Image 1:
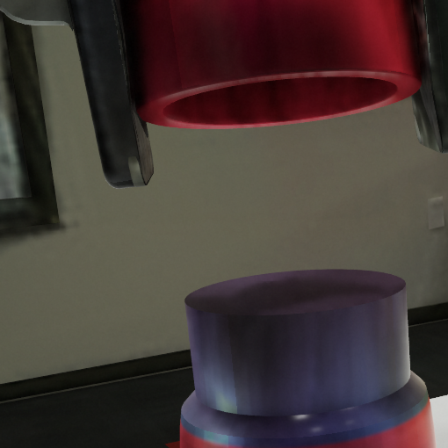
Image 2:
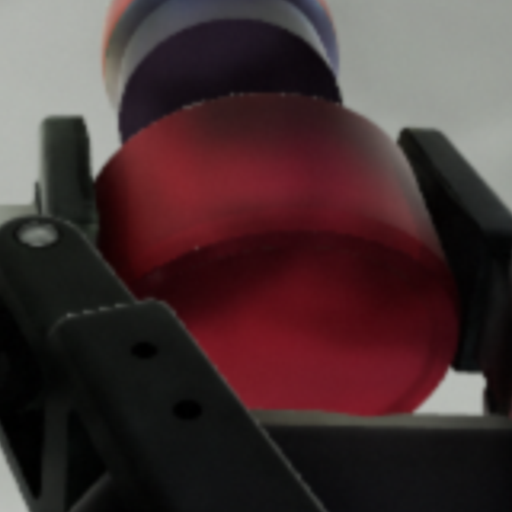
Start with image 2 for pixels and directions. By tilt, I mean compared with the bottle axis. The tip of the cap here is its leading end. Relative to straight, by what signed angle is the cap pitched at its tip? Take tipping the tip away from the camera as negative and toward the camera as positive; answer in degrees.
+11°
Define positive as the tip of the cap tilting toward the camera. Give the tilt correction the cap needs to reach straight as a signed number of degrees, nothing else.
-11
